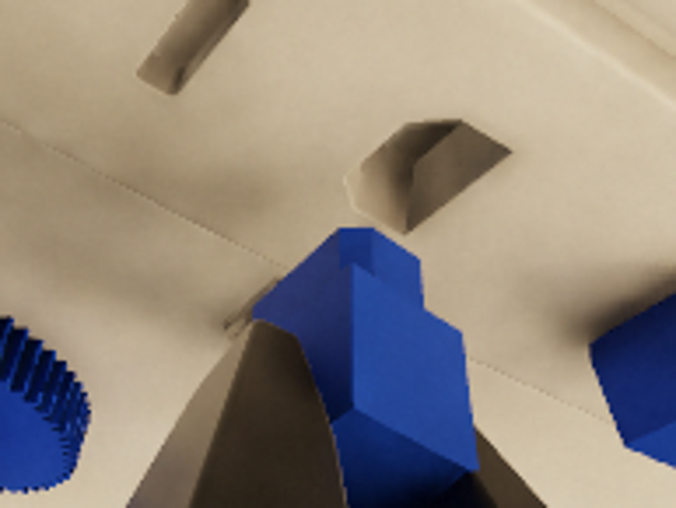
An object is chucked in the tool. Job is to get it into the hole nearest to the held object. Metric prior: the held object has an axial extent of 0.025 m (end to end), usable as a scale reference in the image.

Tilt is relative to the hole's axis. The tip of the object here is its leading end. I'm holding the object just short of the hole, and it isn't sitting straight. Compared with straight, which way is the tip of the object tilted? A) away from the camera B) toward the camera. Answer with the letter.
A
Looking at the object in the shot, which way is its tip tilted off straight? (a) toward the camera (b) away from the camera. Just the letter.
b
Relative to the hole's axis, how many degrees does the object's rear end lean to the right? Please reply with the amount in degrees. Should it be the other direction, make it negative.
+7.3
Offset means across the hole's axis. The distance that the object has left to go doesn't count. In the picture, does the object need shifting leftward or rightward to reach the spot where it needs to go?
It needs shifting rightward.
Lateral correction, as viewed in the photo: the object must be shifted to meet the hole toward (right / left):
Right
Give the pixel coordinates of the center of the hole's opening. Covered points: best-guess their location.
(416, 175)
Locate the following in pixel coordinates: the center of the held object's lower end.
(329, 289)
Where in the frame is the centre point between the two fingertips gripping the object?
(348, 394)
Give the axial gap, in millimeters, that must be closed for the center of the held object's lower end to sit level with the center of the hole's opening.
15 mm
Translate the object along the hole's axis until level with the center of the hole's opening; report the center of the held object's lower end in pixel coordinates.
(352, 170)
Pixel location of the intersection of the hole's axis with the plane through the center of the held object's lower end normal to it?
(398, 295)
